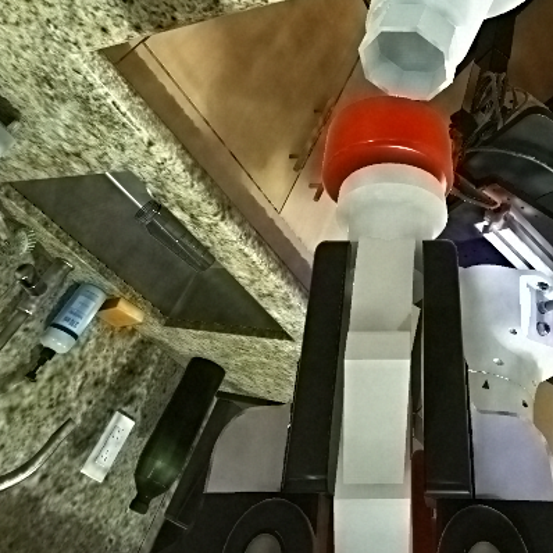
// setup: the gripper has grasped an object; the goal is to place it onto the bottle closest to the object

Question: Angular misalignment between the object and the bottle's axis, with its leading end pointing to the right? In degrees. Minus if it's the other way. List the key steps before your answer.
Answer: Leading end at (388, 140)
50 mm back along its center line: (382, 341)
If it were straight, that would be at (319, 334)
The difference has a component of 61.1 px to the right
At about 5.31 px/mm, that's 61.1 / 5.31 = 11.5 mm
Its tail end leans asin(11.5 / 50) = 13° that way, so its leading end points to the left
=> -13
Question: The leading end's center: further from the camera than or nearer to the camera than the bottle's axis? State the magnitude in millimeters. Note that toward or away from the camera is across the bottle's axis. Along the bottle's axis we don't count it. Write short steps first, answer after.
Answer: Leading end at (388, 140), bottle at (404, 65)
Gap along the axis ≈ 15.6 mm
Pushed straight on, it lands at (402, 101)
Its miss has a component of 35.0 px further from the camera
Scale that way ≈ 2.53 px/mm
Offset = 35.0 / 2.53 = 13.8 mm
=> further, 13.8 mm
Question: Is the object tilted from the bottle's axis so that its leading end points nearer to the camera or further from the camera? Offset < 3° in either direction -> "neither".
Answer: further
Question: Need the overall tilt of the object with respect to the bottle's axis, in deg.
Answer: 14°
